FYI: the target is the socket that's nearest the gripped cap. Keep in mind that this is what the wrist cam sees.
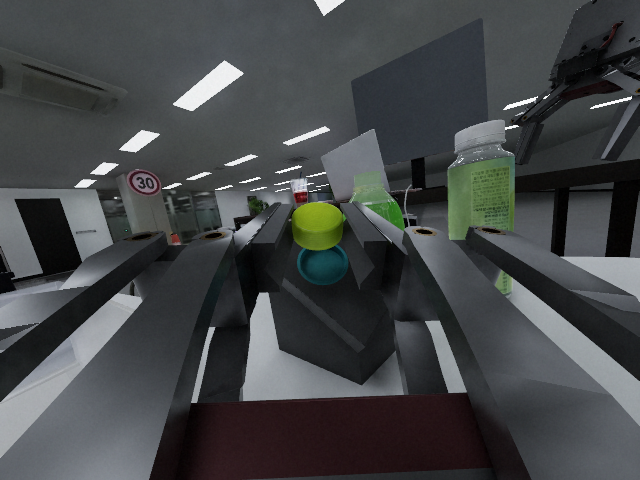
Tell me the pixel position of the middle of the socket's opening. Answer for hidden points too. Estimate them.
(322, 261)
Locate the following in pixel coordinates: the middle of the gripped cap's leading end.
(317, 232)
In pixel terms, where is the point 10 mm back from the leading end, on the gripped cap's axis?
(317, 219)
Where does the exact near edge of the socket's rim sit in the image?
(322, 282)
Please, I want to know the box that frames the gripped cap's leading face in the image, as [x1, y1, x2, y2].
[292, 217, 342, 250]
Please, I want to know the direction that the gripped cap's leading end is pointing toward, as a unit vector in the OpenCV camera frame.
[0.01, 0.72, 0.69]
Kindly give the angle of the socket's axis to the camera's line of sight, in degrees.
31 degrees
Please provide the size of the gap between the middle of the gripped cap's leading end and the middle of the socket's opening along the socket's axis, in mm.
31.1 mm
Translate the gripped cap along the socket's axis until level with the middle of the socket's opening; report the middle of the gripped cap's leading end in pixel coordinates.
(317, 259)
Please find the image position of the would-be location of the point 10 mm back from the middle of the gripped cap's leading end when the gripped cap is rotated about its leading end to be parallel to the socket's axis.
(317, 221)
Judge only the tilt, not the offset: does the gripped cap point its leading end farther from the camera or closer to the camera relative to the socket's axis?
Closer
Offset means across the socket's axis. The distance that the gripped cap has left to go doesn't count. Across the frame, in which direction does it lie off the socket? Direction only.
left
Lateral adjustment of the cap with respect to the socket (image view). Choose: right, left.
Right
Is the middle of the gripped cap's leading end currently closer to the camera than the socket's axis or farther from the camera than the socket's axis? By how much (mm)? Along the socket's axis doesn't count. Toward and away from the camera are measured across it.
Farther, 1.6 mm
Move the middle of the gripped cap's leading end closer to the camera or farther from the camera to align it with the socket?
Closer
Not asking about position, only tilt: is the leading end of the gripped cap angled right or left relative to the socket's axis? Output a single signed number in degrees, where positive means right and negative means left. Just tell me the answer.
1
